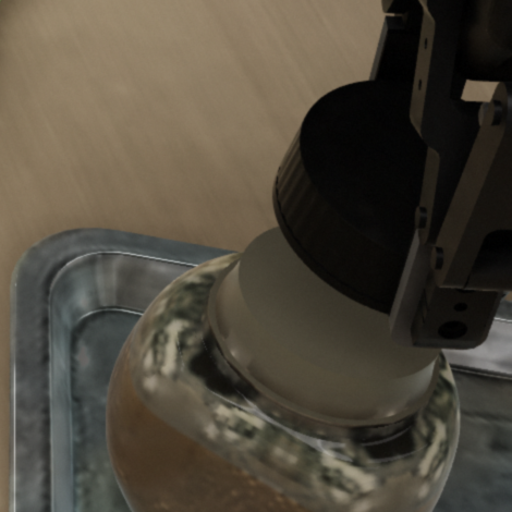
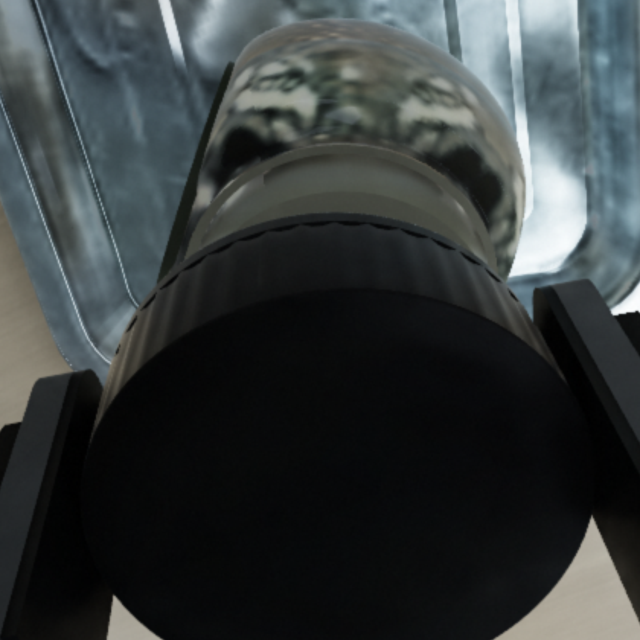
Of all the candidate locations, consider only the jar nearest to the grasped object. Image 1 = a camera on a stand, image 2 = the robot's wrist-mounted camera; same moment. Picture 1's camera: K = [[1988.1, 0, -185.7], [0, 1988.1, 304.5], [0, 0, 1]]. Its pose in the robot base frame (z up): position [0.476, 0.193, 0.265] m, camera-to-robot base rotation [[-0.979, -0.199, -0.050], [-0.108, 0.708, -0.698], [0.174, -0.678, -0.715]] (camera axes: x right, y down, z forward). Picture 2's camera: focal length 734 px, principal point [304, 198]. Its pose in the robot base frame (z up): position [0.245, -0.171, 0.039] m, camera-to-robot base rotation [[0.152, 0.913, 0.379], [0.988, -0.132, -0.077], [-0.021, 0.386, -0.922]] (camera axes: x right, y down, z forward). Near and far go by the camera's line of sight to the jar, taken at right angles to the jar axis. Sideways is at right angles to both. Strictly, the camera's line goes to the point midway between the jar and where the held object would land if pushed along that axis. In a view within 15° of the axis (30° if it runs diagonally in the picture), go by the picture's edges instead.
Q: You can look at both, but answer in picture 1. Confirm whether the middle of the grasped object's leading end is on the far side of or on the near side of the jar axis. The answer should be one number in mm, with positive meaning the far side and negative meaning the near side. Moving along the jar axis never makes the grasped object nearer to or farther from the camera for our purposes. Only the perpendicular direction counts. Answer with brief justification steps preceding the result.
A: Picture 1: leading end at [395, 223], jar at [342, 298]
Picture 2: leading end at [328, 410], jar at [342, 332]
Let g be the gap along the axis, d the offset away from picture 1's camera, and s the offset to the right in picture 1
s ≈ 2.9 mm
In picture 1 it looks 22.3 mm out along the axis: 0.77 g + 0.64 d = 22.3
In picture 2 it looks -2.6 mm across the axis (right is positive): -0.95 d + 0.31 s = -2.6
Solving: g = 25.9 mm, d = 3.7 mm
Final answer: 3.7
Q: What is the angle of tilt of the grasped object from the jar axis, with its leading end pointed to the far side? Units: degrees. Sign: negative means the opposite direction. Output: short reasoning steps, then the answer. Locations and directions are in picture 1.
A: Leading end at [395, 223]
10 mm back along its center line: [411, 196]
If it were straight, that would be at [411, 195]
The difference has a component of 1.4 px to the near side
At about 2.49 px/mm, that's 1.4 / 2.49 = 0.6 mm
Its back end leans asin(0.6 / 10) = 3° that way, so its leading end points to the far side
Final answer: 3
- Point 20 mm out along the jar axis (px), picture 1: [371, 243]
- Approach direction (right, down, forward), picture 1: [-0.17, 0.68, 0.71]
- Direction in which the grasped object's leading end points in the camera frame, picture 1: [-0.16, 0.64, 0.75]
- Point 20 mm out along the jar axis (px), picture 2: [345, 403]
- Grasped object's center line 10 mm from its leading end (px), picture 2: [333, 458]
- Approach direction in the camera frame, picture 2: [0.02, -0.39, 0.92]
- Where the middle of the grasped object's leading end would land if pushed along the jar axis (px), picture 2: [327, 314]
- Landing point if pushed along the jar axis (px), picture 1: [356, 295]
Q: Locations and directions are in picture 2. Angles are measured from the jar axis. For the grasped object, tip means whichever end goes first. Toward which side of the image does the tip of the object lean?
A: Left
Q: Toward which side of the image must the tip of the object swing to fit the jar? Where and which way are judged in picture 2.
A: Right
